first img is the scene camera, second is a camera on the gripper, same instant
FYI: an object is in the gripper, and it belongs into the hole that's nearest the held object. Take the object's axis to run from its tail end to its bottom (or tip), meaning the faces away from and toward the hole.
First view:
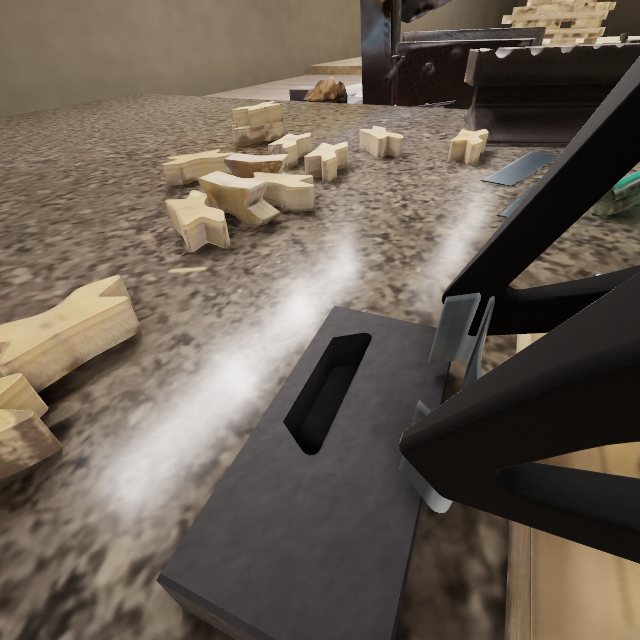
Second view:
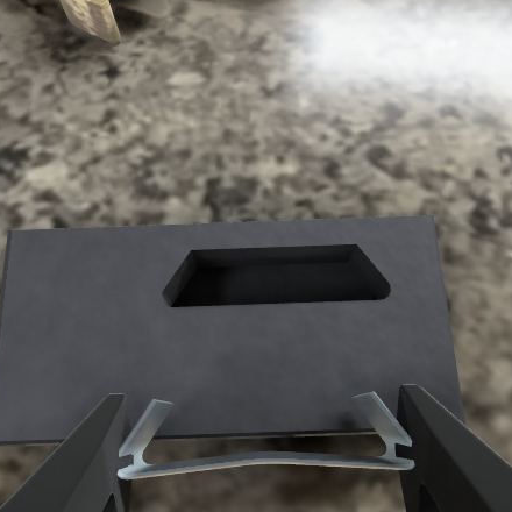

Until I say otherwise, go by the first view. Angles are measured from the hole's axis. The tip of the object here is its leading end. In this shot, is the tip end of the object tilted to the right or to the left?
It's tilted to the left.

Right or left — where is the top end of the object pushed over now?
It is pushed over to the right.

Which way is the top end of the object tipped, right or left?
It's tipped right.

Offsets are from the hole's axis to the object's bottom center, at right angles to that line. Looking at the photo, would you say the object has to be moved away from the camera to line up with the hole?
Yes

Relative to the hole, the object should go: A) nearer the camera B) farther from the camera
B

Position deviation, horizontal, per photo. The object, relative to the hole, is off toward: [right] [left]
Right
